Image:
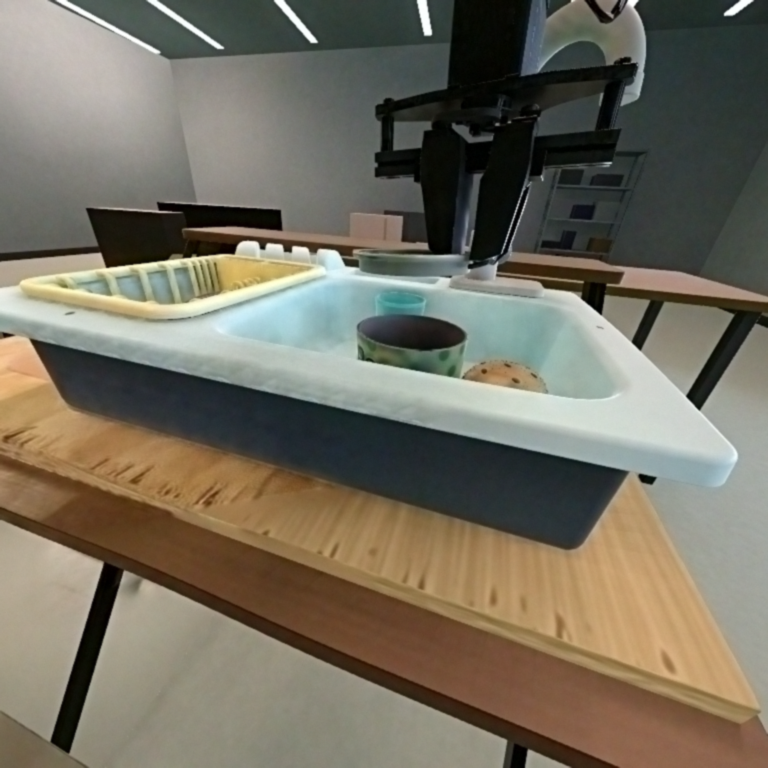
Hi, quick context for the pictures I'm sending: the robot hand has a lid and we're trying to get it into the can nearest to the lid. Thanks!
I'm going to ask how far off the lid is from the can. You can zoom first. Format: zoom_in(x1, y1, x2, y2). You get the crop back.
zoom_in(280, 210, 500, 430)
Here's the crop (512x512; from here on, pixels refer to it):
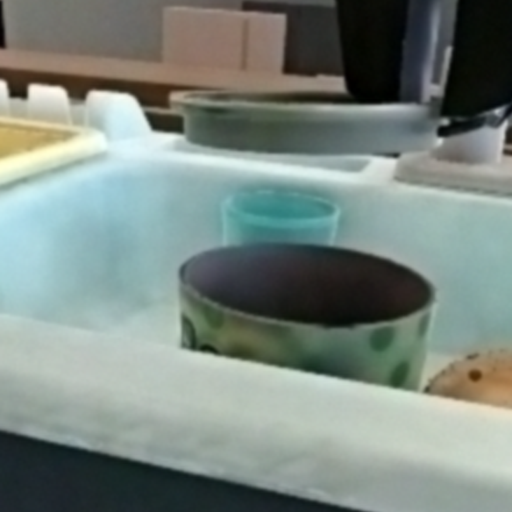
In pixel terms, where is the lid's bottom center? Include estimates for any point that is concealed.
(311, 140)
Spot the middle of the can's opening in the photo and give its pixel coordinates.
(307, 278)
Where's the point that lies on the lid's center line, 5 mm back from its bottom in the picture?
(312, 117)
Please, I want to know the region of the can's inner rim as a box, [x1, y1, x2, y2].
[186, 242, 430, 325]
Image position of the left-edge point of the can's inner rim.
(186, 267)
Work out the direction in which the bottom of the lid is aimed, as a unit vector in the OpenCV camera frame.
[-0.01, 0.90, 0.43]
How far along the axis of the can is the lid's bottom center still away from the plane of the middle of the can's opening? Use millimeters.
31.4 mm
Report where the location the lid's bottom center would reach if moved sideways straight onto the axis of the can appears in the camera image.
(321, 144)
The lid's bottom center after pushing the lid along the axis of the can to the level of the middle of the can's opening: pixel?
(298, 271)
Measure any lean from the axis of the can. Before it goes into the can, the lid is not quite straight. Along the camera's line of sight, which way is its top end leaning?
Away from the camera
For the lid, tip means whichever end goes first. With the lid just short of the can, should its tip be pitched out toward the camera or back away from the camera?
Back away from the camera
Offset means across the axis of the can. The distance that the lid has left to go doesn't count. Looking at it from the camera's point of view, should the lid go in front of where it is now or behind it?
front
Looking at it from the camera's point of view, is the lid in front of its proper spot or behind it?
behind
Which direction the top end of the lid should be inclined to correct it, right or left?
It should be inclined to the right.
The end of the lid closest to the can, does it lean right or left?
It leans right.
